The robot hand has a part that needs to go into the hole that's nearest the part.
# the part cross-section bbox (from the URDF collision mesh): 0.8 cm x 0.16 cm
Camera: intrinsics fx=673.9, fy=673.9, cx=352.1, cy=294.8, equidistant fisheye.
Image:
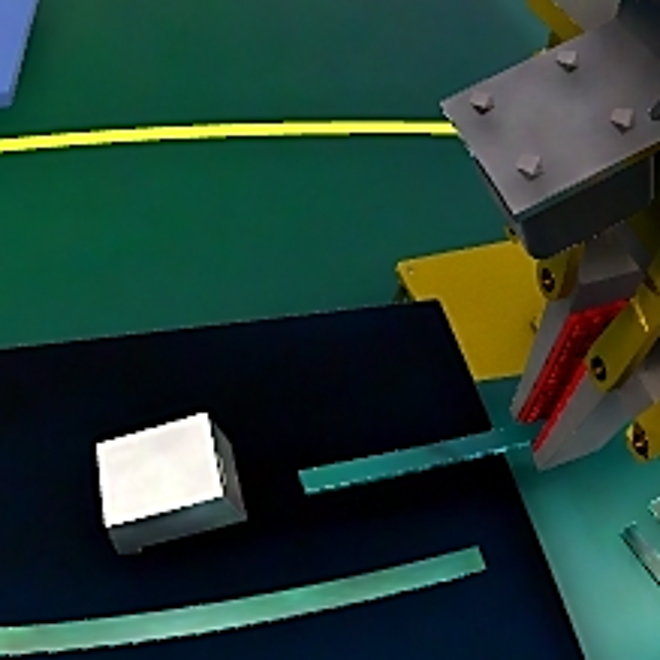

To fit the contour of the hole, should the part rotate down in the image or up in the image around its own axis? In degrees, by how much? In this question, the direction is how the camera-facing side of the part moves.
Unclear from this view: probably between 1° up and 47° down. A closer look or another angle would help.

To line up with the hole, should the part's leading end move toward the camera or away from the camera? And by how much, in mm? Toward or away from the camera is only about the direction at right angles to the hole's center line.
Hard to tell from this view: probably between 9.0 mm toward and 7.0 mm away. A closer look or another angle would help.

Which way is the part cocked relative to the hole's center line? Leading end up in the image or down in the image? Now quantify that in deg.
up, 6°

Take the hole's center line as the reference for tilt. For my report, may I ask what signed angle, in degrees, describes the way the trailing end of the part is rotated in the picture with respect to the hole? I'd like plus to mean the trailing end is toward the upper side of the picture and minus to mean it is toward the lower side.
-6°

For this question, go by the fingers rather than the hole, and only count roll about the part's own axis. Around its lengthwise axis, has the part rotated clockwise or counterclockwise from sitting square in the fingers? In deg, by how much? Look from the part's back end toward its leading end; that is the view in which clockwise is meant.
Can't tell exactly from this view: somewhere between 34° clockwise and 13° counterclockwise. I'd look again from closer, or from another side.

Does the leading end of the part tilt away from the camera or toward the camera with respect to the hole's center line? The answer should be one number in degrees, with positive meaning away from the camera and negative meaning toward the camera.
-20

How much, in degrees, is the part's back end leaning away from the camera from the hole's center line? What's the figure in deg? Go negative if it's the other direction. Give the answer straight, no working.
20

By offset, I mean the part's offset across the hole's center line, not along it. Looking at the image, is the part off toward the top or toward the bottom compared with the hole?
It's off toward the bottom of the image.

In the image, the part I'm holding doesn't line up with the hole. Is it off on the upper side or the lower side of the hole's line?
lower

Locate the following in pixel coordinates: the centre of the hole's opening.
(221, 469)

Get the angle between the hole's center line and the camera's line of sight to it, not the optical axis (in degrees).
78°

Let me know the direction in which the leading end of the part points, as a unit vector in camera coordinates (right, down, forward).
[-0.93, 0.10, -0.35]

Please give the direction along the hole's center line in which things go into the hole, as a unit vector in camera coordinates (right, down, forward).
[-0.95, 0.30, -0.05]

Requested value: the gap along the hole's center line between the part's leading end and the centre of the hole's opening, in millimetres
18.8 mm

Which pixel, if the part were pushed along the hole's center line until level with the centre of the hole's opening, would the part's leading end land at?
(236, 501)

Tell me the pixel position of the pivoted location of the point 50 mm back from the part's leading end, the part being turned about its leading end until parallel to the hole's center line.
(479, 425)
